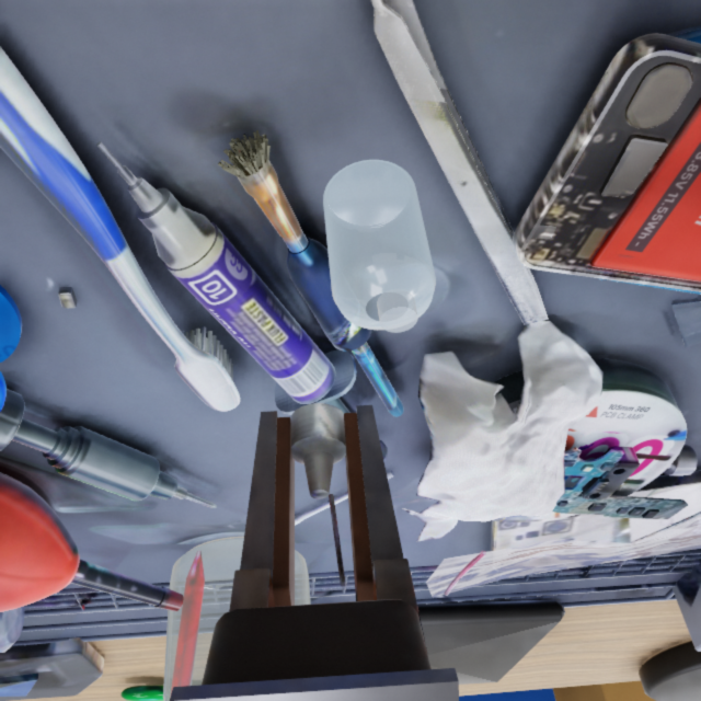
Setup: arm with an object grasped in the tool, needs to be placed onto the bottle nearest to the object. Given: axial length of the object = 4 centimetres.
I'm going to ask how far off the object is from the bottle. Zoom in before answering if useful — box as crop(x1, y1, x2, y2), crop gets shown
crop(160, 220, 520, 580)
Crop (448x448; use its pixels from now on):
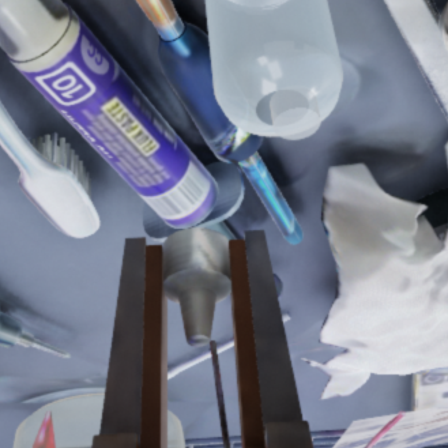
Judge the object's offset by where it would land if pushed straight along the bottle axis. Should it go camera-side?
Yes.
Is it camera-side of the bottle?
No.
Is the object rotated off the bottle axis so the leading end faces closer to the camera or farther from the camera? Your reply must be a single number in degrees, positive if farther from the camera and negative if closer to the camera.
1
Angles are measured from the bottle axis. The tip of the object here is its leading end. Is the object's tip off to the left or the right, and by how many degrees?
The right, 3°
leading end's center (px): (196, 247)
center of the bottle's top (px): (297, 124)
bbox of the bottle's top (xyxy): [273, 107, 320, 140]
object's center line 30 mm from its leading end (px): (199, 394)
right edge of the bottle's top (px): (321, 121)
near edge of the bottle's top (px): (296, 107)
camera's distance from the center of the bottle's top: 18.9 cm
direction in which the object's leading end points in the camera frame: [-0.04, -0.76, 0.64]
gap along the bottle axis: 23.6 mm
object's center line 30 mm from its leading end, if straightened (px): (209, 394)
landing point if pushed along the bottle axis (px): (188, 153)
